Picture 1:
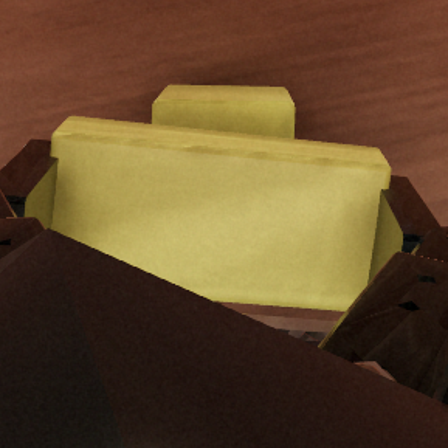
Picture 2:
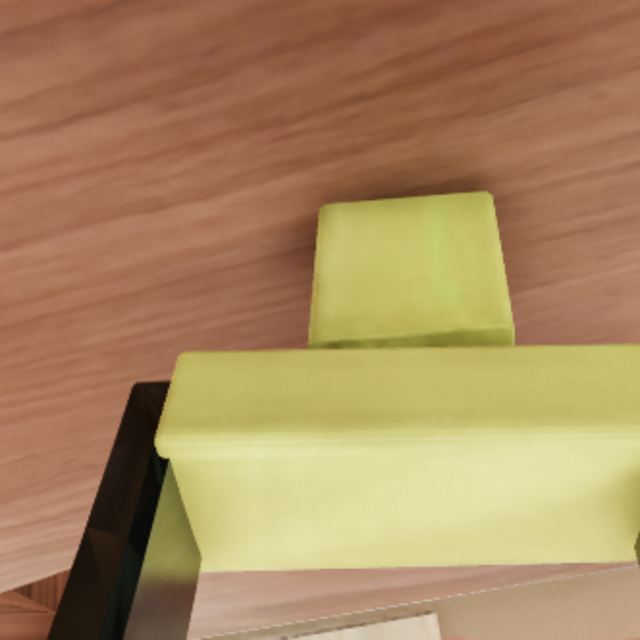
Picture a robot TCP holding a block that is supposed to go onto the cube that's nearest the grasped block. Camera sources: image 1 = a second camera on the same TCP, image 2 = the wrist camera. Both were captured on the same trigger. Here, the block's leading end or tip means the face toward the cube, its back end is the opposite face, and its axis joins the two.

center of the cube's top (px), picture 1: (221, 170)
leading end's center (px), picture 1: (219, 202)
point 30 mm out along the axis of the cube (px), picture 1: (218, 206)
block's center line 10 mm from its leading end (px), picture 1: (218, 218)
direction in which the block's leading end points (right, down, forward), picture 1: [-0.10, -0.17, 0.98]
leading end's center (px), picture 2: (417, 415)
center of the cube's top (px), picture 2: (417, 398)
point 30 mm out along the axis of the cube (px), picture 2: (424, 600)
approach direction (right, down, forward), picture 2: [-0.04, -0.69, 0.73]
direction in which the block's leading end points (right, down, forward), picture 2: [-0.03, -0.64, 0.77]
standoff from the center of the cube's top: 7 mm
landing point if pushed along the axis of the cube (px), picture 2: (416, 377)
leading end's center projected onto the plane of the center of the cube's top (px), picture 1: (219, 194)

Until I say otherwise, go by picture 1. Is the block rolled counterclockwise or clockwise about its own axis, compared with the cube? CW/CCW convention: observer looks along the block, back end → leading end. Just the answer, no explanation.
clockwise

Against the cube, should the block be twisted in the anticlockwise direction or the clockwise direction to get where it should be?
anticlockwise

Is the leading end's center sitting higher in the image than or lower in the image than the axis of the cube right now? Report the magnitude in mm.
5 mm lower

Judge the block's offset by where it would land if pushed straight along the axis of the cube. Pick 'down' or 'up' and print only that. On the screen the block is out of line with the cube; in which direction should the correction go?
up

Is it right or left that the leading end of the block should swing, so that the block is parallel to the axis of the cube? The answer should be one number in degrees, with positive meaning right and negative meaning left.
0

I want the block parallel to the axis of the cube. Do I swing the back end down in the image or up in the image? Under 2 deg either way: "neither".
up

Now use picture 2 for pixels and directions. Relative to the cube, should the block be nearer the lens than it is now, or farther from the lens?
Farther
